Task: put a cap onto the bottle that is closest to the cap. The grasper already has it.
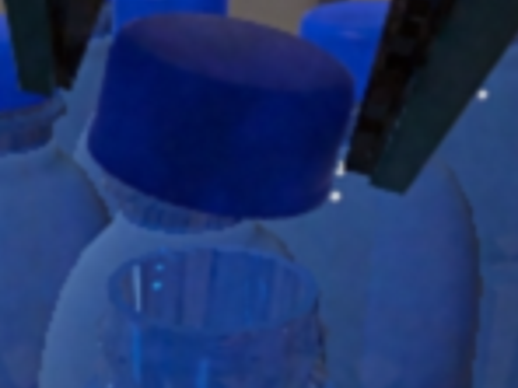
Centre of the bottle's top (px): (211, 285)
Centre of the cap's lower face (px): (207, 162)
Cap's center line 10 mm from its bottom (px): (228, 83)
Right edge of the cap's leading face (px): (329, 187)
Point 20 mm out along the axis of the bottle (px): (215, 119)
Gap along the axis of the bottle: 1.1 cm
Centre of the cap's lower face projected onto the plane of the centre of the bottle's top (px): (205, 249)
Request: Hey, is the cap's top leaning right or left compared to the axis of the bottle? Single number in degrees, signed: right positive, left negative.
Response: 12.7
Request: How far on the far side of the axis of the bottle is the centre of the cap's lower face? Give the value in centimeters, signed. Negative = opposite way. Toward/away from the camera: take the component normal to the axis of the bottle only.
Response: 1.0
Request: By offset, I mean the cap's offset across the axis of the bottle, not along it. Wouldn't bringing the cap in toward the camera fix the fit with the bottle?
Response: Yes
